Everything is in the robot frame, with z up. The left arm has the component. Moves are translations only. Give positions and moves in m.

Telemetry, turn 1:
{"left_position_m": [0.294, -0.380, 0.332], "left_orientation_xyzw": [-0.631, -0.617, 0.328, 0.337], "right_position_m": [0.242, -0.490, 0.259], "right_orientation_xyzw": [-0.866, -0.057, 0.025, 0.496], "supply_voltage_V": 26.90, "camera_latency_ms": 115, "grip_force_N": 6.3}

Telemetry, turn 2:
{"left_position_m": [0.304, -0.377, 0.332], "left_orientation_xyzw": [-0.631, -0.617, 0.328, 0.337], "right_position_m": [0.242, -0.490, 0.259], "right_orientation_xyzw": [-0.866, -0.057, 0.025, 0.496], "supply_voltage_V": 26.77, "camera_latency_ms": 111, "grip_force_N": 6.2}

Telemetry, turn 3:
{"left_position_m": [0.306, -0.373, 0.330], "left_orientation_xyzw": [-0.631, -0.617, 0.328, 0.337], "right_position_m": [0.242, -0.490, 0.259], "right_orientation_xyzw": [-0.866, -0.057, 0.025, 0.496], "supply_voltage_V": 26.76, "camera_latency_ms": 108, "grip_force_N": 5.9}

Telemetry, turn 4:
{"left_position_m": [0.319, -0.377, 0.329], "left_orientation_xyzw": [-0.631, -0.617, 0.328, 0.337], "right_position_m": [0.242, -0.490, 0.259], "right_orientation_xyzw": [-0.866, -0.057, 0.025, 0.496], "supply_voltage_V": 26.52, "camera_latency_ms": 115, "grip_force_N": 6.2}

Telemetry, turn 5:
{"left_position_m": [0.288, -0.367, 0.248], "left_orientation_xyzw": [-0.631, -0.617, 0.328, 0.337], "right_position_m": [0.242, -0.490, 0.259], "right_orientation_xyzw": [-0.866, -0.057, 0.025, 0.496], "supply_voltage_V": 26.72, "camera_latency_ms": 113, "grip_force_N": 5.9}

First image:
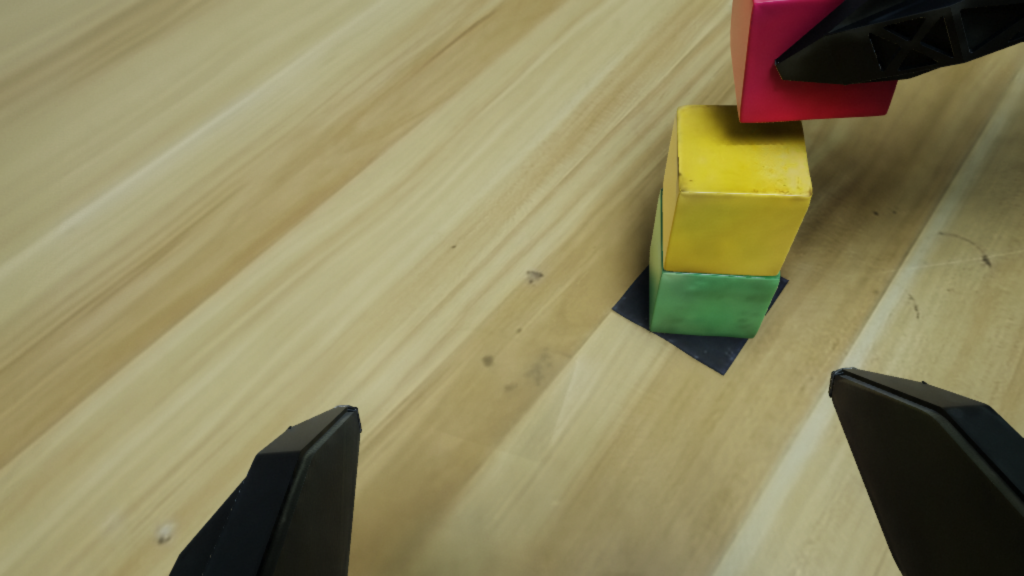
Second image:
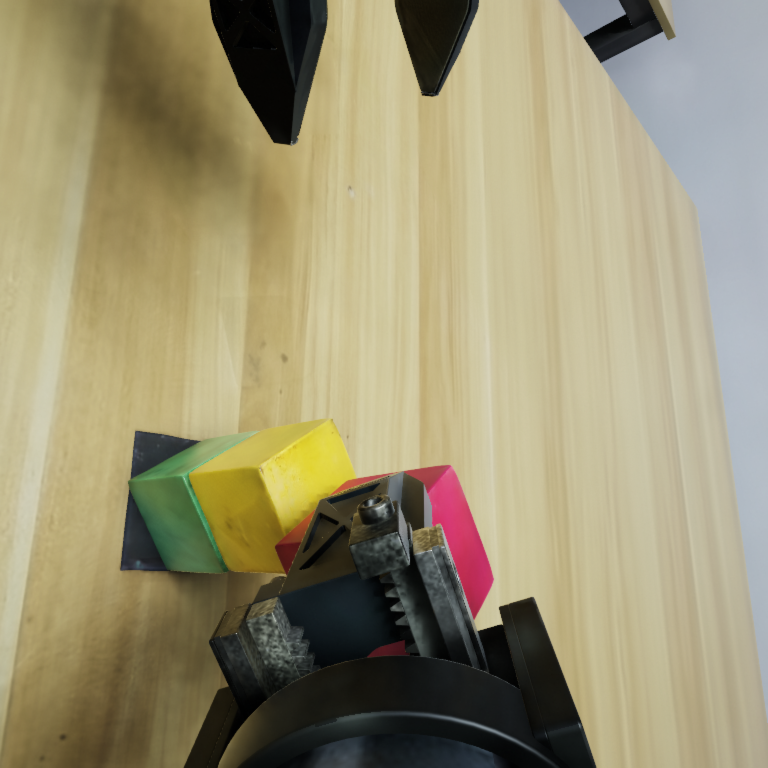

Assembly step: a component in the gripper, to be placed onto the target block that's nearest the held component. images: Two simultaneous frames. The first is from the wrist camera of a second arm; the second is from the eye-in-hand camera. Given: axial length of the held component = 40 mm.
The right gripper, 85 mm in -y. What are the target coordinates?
[0.242, -0.575, 0.259]
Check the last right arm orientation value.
[-0.866, -0.057, 0.025, 0.496]
